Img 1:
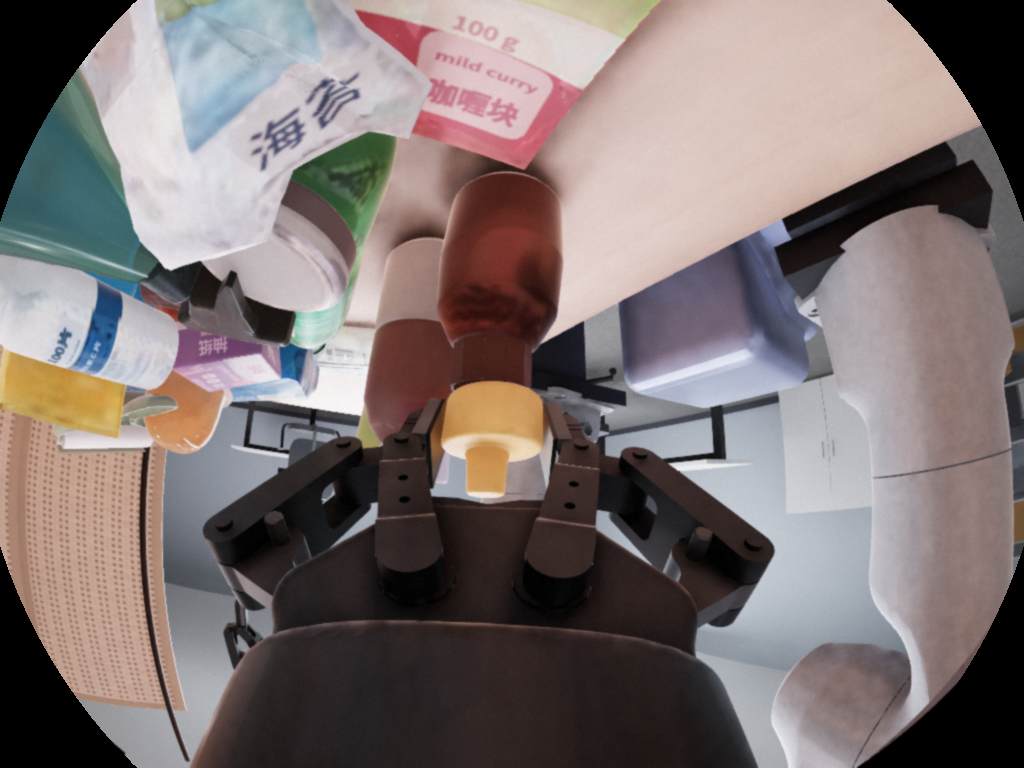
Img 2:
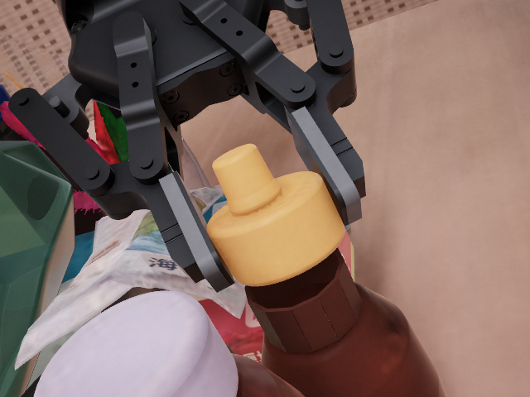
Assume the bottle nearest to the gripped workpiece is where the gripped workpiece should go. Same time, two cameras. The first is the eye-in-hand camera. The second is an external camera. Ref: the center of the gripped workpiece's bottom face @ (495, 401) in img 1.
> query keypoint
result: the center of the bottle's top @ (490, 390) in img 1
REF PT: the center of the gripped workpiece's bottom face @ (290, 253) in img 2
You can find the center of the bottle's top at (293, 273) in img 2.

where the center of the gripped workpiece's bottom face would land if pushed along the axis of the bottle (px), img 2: (296, 266)
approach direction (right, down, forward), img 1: [0.03, -0.96, 0.27]
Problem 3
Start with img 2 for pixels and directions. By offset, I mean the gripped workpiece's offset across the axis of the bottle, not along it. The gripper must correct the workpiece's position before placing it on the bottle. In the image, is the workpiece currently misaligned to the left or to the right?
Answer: To the right
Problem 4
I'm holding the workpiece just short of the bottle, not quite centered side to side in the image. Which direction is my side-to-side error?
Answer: Rightward.
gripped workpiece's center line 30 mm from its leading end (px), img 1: (492, 471)
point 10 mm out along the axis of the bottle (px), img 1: (489, 412)
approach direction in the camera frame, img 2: [0.39, 0.80, 0.46]
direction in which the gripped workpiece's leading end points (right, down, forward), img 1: [0.01, -0.89, 0.46]
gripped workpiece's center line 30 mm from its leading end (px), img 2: (251, 174)
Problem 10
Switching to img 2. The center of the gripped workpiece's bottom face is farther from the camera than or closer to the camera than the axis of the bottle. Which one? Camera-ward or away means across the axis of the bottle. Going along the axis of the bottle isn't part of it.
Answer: farther
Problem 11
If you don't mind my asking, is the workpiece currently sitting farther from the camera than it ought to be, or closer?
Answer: farther
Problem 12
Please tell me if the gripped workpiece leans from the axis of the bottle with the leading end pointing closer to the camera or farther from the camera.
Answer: closer
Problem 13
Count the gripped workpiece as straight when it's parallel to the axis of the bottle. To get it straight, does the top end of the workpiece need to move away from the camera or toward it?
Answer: Toward
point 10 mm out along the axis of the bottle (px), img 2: (281, 250)
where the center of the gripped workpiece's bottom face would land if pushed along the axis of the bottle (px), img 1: (495, 388)
